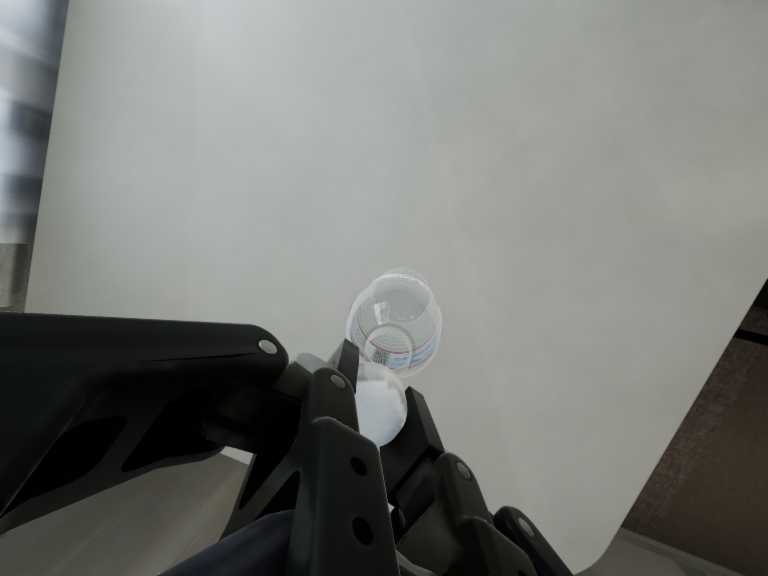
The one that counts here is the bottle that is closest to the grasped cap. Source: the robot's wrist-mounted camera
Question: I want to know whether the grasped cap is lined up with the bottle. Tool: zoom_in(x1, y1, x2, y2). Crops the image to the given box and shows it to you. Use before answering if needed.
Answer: zoom_in(270, 290, 420, 440)
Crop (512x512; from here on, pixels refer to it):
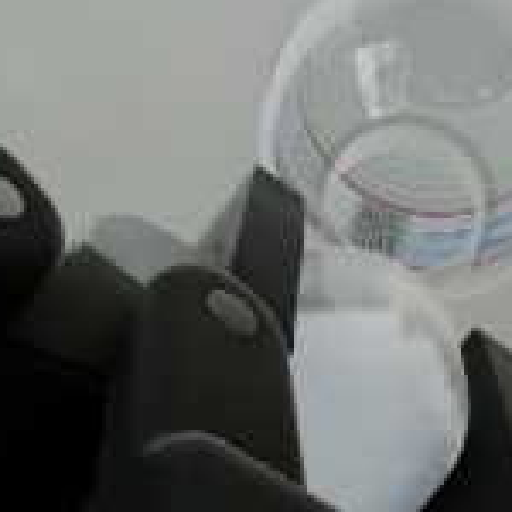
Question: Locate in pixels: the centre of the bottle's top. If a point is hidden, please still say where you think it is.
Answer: (399, 228)
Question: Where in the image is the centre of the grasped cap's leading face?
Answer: (332, 366)
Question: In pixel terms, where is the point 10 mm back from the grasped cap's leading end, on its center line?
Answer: (333, 416)
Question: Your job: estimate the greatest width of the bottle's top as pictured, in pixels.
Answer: 163 px
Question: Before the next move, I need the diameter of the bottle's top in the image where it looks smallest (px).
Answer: 151 px
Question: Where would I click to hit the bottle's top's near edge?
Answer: (419, 153)
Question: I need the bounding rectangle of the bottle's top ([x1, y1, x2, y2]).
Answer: [319, 150, 479, 304]
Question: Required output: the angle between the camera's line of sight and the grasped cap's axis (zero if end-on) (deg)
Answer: 29°
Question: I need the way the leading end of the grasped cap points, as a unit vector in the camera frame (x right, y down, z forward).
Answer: [-0.06, -0.14, 0.99]
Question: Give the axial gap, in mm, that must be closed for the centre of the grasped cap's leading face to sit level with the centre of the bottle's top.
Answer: 29.5 mm
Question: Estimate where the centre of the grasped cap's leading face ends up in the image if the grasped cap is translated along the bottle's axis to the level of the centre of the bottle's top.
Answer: (365, 258)
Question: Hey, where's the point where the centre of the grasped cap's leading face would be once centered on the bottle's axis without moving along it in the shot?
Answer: (374, 328)
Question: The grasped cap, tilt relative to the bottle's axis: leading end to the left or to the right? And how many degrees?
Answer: Left, 9°
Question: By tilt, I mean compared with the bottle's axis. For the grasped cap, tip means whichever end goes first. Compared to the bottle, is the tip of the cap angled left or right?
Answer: Left.
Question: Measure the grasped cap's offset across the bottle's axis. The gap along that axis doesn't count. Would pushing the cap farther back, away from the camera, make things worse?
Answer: Yes
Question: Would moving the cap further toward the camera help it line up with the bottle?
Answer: Yes
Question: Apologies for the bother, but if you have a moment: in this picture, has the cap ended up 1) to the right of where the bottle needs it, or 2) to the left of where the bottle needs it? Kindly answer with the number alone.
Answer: 2
